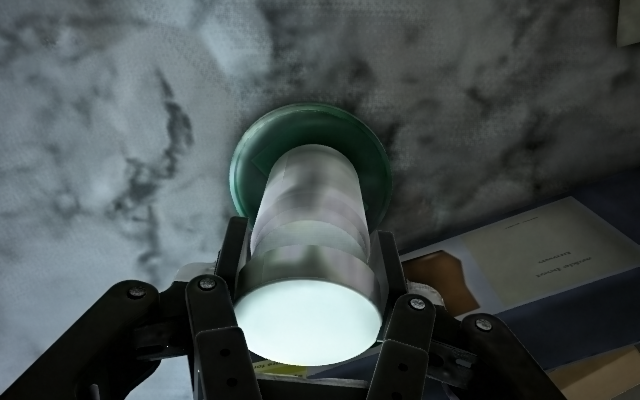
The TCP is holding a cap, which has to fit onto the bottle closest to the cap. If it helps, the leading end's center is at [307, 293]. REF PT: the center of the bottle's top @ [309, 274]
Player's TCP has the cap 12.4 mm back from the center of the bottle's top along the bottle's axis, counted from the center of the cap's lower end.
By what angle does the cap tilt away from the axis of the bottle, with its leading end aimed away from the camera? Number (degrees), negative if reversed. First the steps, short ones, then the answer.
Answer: If it were straight, the cap would be seen about 33° from end-on
It's seen about 53° from end-on
Its rear end leans 53 - 33 = 20° farther from the camera, so its leading end points closer to the camera
So: -20
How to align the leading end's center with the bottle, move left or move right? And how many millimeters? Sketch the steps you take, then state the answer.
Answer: Leading end at [307, 293], bottle at [309, 274]
Gap along the axis ≈ 12.4 mm
Pushed straight on, it lands at [308, 275]
Its miss has a component of 0.7 px left
Scale that way ≈ 2.75 px/mm
Offset = 0.7 / 2.75 = 0.3 mm
So: 0.3 mm right
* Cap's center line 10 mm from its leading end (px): [306, 318]
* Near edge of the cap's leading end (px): [310, 244]
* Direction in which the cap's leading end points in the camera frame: [0.01, -0.67, 0.74]
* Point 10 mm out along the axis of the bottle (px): [308, 289]
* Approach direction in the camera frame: [0.01, -0.38, 0.93]
